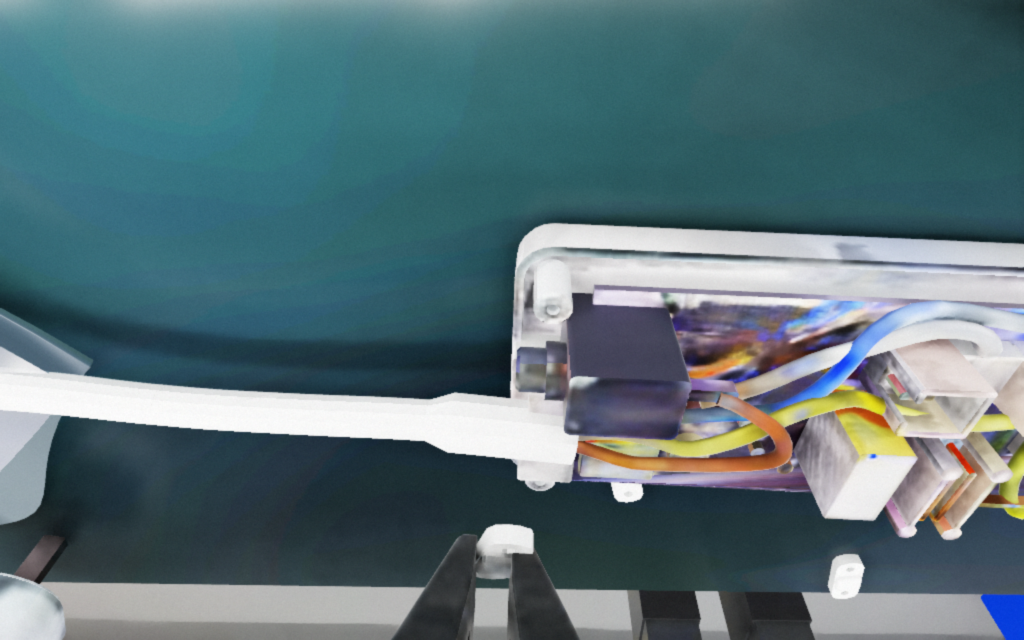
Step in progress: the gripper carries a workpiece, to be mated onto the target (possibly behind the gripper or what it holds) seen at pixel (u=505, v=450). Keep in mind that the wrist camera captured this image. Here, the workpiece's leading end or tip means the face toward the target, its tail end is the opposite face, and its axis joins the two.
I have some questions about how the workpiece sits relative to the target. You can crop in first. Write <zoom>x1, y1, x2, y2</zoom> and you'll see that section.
<zoom>370, 370, 640, 640</zoom>
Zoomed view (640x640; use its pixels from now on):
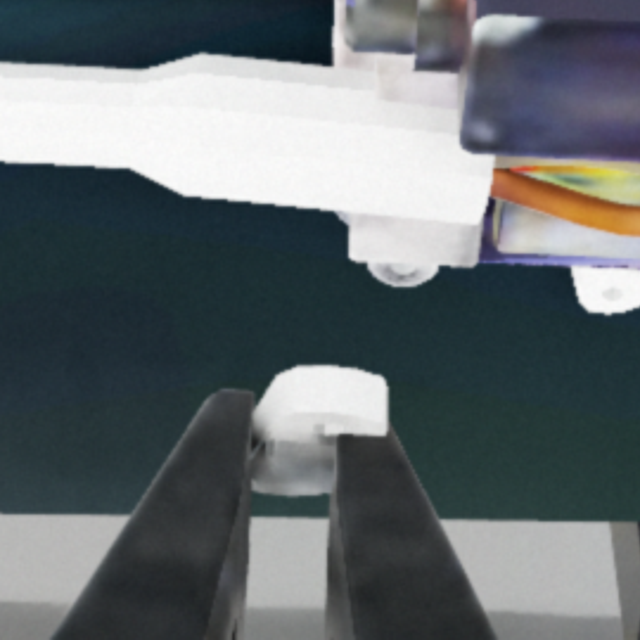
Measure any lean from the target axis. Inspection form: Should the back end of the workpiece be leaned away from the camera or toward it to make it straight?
The back end should be leaned 14.4° toward the camera.
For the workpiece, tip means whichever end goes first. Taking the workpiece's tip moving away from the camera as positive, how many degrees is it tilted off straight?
-14.4°
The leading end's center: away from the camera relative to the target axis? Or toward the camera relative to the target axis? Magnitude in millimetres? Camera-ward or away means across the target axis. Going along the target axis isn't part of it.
3.8 mm away
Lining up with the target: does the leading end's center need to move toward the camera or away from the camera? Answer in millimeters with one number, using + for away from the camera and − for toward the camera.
-3.8
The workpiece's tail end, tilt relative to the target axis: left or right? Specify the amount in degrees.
0.8 degrees right
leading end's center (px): (307, 414)
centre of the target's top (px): (320, 190)
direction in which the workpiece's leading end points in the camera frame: [0.03, -0.78, 0.62]
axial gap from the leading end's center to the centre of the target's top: 17.6 mm
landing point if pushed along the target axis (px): (319, 221)
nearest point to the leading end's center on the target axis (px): (309, 384)
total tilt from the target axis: 14.4 degrees
